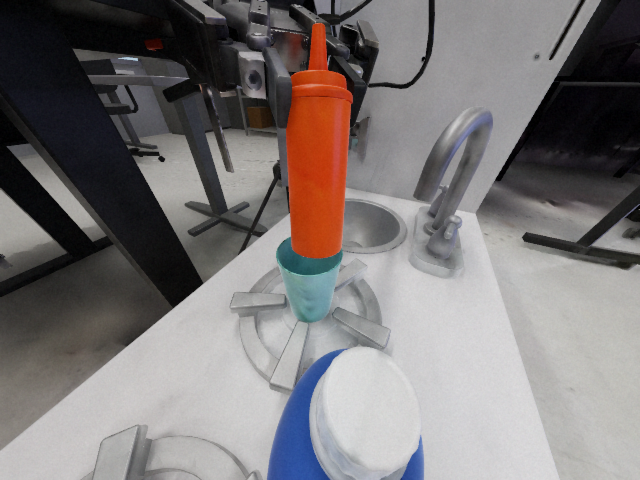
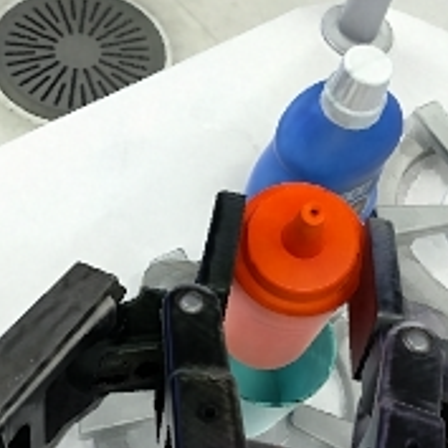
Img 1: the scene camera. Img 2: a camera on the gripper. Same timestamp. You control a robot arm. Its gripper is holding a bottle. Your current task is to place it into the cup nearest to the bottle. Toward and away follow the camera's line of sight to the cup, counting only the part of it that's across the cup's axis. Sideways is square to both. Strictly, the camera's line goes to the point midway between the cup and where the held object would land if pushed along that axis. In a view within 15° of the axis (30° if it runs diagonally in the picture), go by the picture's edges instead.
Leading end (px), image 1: (316, 246)
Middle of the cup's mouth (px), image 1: (309, 251)
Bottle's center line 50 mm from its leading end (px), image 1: (317, 170)
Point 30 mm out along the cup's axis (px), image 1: (309, 216)
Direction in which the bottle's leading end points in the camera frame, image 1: [-0.01, 0.90, 0.44]
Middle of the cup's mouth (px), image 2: (270, 341)
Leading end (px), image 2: (264, 320)
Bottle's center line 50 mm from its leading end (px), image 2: (281, 284)
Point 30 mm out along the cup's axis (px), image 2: (288, 308)
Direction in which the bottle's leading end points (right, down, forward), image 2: [-0.05, 0.30, 0.95]
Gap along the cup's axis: 7.3 mm
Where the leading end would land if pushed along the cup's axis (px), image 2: (261, 328)
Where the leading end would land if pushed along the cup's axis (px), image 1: (316, 253)
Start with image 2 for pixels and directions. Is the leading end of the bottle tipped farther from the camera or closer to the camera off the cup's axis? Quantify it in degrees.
Farther, 12°
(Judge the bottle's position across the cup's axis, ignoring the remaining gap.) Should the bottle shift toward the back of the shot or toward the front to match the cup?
Toward the front
